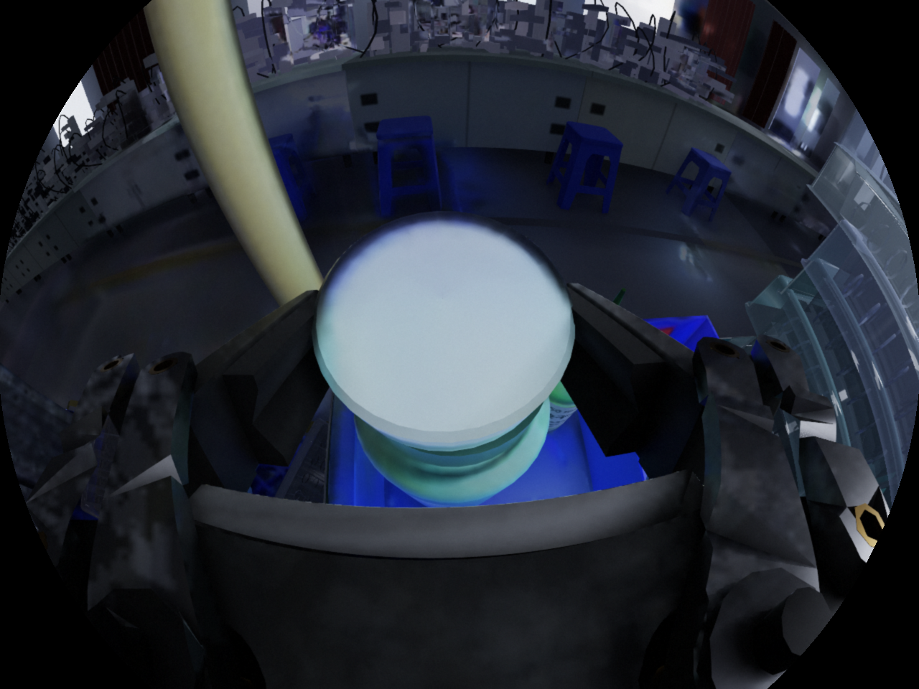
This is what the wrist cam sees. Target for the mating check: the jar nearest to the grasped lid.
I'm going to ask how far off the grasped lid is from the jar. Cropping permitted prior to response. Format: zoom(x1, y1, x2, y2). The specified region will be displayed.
zoom(240, 160, 670, 590)
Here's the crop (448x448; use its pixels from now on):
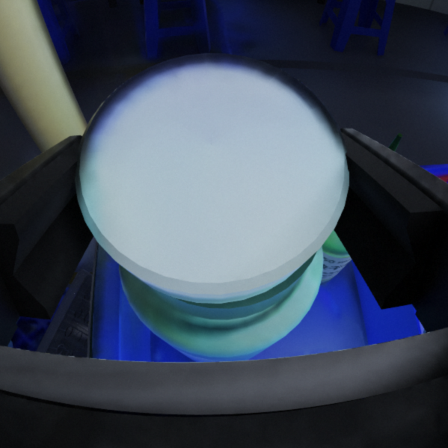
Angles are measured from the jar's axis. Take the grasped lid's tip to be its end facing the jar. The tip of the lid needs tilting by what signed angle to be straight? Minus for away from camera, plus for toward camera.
+7°
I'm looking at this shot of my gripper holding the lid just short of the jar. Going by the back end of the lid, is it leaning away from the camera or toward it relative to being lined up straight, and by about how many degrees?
Toward the camera, 7°
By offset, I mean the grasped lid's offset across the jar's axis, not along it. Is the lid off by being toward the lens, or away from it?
Away from the lens, 3.8 mm.
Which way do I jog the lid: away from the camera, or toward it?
toward
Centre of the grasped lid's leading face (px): [212, 182]
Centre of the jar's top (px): [222, 204]
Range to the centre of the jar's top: 9.6 cm
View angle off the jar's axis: 30°
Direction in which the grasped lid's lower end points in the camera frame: [-0.03, 0.42, 0.91]
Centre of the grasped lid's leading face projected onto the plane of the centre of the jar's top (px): [212, 193]
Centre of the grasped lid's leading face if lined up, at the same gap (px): [222, 194]
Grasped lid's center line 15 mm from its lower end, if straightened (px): [211, 148]
